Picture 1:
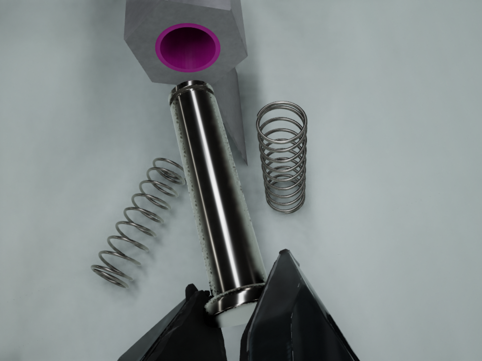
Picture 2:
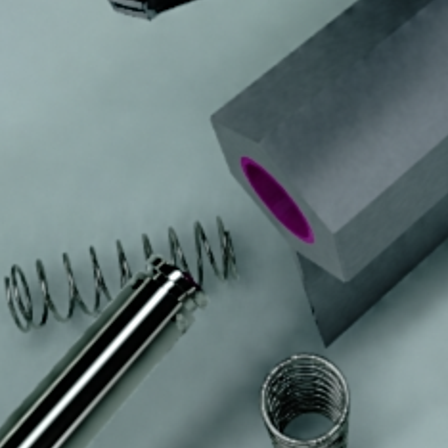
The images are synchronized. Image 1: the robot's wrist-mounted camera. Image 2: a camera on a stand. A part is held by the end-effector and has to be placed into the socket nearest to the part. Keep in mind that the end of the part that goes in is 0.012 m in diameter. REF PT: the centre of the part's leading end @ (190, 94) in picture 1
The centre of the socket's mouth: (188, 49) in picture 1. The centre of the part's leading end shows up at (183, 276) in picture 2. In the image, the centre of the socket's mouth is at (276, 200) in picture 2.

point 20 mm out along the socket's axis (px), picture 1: (190, 102)
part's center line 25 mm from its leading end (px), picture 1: (211, 175)
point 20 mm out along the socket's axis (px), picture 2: (184, 278)
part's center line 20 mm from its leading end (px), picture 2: (96, 376)
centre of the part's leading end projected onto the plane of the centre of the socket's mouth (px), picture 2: (279, 196)
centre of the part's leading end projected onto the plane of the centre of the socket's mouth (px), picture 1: (188, 39)

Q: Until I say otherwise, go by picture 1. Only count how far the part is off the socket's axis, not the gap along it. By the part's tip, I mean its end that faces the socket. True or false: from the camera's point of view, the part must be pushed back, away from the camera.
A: True

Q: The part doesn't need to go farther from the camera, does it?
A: Yes, it does.

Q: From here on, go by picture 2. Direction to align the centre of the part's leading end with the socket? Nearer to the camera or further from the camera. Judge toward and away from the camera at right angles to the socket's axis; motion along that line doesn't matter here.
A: further

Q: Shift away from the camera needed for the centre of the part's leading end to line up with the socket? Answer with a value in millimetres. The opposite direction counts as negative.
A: 3
